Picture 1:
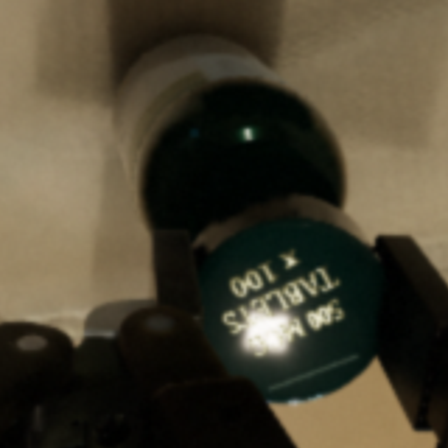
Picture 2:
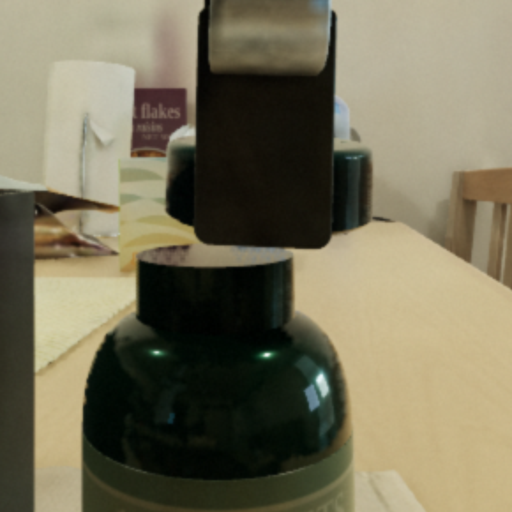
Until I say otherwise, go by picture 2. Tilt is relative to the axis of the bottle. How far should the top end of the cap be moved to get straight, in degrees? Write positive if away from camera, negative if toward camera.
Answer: +7°
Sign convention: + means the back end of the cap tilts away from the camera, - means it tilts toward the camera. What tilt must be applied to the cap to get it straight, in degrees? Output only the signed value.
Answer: +7
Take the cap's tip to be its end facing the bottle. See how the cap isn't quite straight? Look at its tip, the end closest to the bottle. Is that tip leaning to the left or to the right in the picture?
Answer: Left
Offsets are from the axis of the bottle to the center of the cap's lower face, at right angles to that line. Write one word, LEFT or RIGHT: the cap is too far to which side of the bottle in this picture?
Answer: RIGHT
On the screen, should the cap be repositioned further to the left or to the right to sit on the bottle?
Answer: It should be repositioned further to the left.
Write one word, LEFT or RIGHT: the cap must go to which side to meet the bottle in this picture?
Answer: LEFT
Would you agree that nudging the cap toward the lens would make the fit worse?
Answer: No
